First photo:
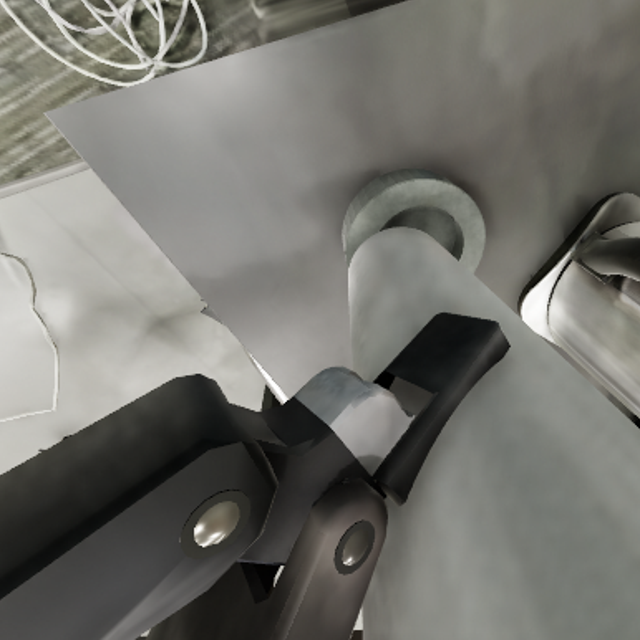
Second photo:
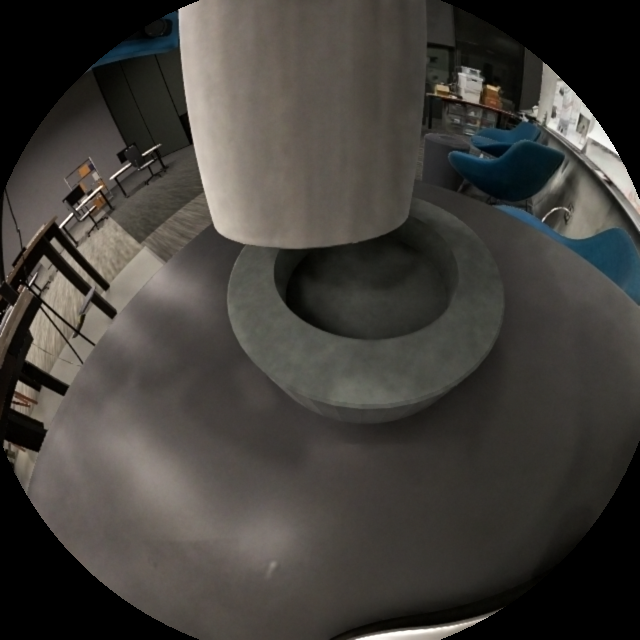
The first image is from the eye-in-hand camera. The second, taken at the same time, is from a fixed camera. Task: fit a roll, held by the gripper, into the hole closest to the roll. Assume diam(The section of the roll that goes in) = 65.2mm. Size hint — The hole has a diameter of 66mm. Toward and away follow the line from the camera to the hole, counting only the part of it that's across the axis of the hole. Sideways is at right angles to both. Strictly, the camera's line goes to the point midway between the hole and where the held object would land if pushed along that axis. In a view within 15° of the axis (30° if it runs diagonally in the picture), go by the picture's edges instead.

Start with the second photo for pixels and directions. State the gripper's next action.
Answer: Tilt the roll's rear end 7° left and 8° closer to the camera, pivoting on its leading end. Shift the roll 0.017 m right and 0.012 m closer to the camera. Then slide it straight in.
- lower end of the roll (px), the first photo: (399, 275)
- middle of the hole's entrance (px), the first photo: (420, 250)
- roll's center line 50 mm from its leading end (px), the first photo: (415, 309)
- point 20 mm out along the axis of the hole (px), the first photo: (429, 263)
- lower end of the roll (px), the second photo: (309, 200)
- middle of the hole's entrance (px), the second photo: (366, 255)
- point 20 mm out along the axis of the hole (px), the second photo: (364, 205)
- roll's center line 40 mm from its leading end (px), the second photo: (303, 83)
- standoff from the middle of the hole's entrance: 0.018 m
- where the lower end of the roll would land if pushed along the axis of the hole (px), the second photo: (318, 239)
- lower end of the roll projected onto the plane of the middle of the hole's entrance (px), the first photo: (394, 262)
